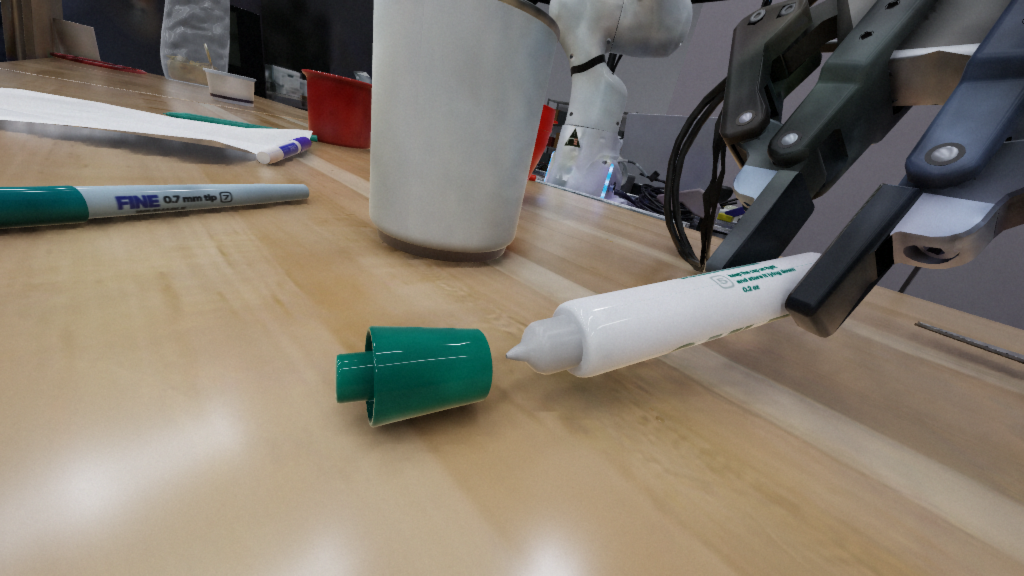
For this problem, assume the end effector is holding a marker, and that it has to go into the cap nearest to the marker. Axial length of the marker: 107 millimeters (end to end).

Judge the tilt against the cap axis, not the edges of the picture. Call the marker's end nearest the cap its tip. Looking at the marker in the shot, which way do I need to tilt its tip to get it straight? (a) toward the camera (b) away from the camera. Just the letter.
a
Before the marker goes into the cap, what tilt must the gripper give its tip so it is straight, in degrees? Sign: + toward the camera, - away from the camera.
+7°
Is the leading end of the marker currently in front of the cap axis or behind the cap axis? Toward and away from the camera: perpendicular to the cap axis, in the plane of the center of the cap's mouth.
in front
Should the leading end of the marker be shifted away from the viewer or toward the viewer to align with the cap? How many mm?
away, 4.6 mm
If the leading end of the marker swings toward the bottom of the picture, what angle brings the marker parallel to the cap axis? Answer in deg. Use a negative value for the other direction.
-8
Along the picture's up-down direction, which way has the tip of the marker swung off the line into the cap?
Downward
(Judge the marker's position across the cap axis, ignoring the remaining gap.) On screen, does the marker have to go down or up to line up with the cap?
Down
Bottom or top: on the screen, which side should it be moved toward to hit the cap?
bottom
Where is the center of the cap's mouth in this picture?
[478, 363]
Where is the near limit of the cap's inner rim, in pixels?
[491, 362]
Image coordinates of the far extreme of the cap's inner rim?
[467, 364]
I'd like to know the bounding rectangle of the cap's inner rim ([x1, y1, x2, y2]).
[467, 331, 491, 396]
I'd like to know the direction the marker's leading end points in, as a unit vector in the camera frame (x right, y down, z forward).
[-0.91, 0.16, -0.38]
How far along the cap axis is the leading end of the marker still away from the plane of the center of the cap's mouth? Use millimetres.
4.5 mm
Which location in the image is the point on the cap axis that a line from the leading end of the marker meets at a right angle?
[497, 361]
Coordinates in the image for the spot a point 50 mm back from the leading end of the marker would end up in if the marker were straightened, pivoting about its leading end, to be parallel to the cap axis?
[670, 340]
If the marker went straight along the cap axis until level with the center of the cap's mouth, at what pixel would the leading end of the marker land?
[486, 358]
